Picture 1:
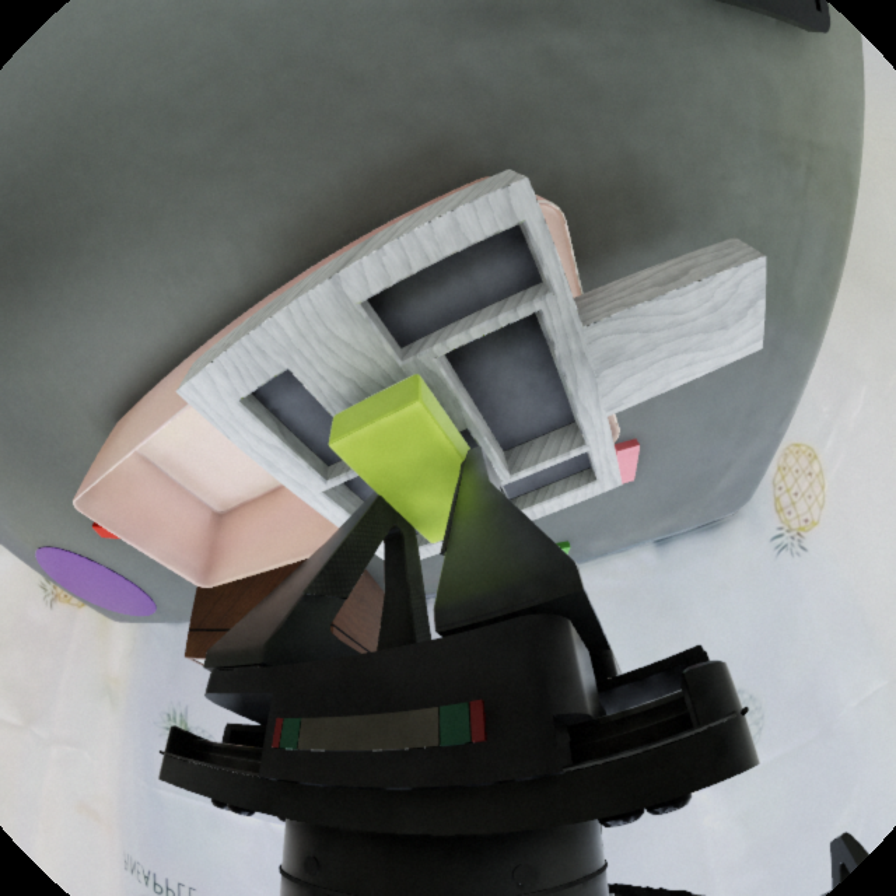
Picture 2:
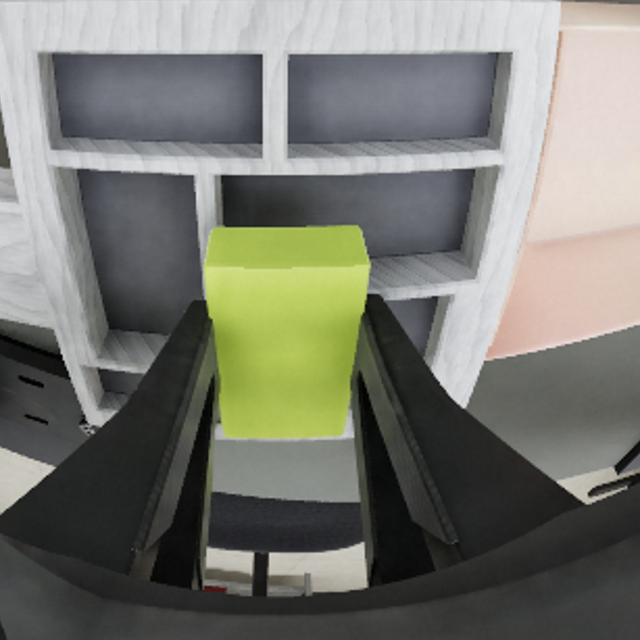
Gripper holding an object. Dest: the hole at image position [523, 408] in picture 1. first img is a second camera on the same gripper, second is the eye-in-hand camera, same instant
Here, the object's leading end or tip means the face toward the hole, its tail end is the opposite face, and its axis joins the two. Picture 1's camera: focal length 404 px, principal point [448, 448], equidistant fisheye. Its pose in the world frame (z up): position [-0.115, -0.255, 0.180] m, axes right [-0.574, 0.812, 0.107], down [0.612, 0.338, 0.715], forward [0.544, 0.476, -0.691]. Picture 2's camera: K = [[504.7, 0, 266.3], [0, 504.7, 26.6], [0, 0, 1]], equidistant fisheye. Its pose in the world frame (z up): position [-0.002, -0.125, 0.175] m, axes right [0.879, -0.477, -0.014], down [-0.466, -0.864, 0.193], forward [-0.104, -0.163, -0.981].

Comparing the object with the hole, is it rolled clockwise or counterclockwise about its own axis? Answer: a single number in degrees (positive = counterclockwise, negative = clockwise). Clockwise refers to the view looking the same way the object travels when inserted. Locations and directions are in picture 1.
0.5

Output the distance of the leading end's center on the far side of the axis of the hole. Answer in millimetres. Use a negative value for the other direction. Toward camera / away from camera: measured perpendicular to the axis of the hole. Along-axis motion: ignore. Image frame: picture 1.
4.1

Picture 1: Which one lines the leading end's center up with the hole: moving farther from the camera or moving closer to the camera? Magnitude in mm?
closer, 4.1 mm

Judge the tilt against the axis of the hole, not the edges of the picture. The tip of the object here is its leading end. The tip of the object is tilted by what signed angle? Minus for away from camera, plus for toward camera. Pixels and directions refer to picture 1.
-1.6°

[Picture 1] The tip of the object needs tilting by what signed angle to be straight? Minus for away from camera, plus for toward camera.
+1.6°
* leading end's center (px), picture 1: [424, 456]
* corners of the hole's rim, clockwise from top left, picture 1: [435, 359], [542, 311], [588, 446], [509, 478]
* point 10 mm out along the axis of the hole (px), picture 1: [531, 429]
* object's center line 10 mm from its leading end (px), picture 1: [426, 480]
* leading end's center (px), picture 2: [284, 327]
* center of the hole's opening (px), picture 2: [135, 285]
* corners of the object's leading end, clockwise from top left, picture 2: [210, 223], [360, 222], [339, 397], [226, 398]
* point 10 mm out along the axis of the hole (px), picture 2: [125, 313]
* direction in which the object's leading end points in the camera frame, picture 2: [0.01, -0.22, 0.98]
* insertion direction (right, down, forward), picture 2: [0.01, -0.19, 0.98]
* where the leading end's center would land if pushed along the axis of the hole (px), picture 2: [284, 306]
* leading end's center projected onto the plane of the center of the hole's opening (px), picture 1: [422, 440]

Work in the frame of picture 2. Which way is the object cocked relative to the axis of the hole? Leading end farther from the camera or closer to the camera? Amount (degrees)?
closer, 1.7°

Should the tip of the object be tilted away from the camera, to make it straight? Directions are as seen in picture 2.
Yes
